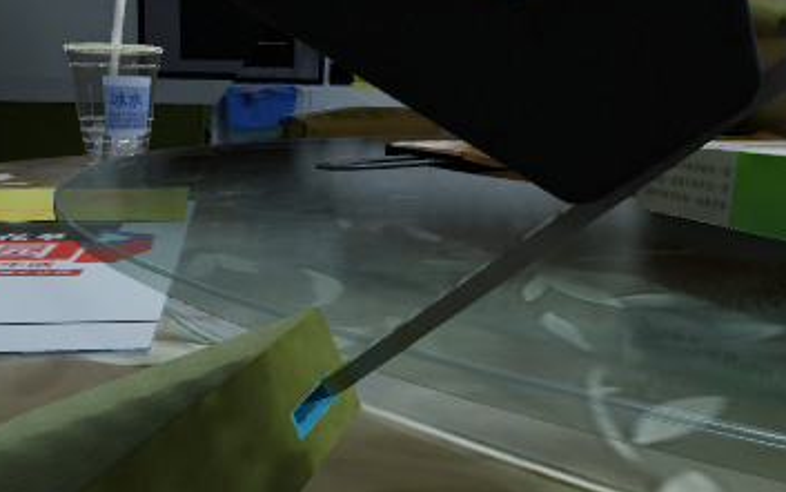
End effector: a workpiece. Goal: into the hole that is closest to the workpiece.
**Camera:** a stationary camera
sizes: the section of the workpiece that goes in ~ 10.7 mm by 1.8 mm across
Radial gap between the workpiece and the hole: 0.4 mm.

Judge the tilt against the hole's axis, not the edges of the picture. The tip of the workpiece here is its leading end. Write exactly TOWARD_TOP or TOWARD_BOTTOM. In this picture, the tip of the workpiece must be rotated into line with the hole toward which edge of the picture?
TOWARD_TOP

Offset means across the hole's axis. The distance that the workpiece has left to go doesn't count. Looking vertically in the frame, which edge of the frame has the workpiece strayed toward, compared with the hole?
The top edge

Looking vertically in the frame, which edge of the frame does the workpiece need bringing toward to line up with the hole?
The bottom edge

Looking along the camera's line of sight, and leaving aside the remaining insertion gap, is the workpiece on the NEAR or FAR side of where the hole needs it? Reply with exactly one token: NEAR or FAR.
NEAR

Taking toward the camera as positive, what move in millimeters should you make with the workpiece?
-6.8 mm

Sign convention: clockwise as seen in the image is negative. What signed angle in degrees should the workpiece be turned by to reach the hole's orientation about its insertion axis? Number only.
4

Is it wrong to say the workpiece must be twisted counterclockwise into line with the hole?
No

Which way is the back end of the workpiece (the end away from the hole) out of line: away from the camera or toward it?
Toward it

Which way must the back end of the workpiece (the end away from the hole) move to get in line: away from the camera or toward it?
Away from the camera

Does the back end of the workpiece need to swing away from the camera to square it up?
Yes
